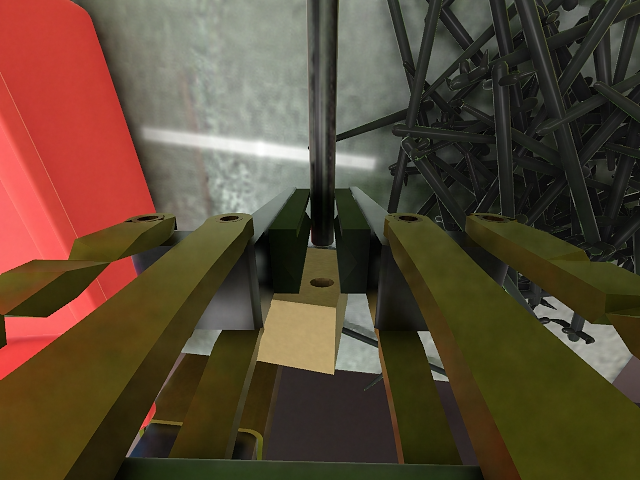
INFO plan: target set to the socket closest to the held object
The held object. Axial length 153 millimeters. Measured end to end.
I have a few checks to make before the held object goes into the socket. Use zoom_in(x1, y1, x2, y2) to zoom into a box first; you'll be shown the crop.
zoom_in(250, 160, 420, 330)
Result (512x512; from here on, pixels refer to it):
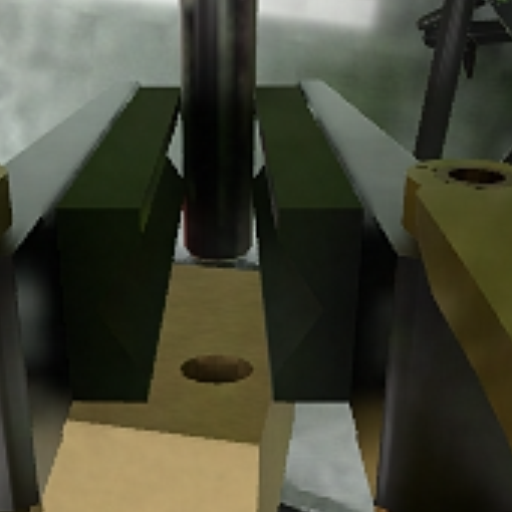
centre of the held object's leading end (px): (218,253)
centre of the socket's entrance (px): (216,368)
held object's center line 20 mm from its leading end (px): (218,148)
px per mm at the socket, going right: 5.0
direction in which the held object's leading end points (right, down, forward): [0.00, 0.91, 0.41]

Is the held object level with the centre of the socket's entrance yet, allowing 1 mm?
no
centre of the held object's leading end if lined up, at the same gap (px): (217,250)
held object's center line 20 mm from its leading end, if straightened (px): (218,147)
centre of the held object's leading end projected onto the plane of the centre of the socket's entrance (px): (217,372)

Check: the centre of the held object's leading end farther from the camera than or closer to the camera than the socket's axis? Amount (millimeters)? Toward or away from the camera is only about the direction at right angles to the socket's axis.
1.5 mm closer

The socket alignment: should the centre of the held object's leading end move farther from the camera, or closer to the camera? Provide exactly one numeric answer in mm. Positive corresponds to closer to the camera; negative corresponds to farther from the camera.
-1.5

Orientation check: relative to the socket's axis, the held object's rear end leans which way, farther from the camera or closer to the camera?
closer

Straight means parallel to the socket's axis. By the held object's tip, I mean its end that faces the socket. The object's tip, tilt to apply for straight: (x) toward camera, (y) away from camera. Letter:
x
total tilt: 3 deg
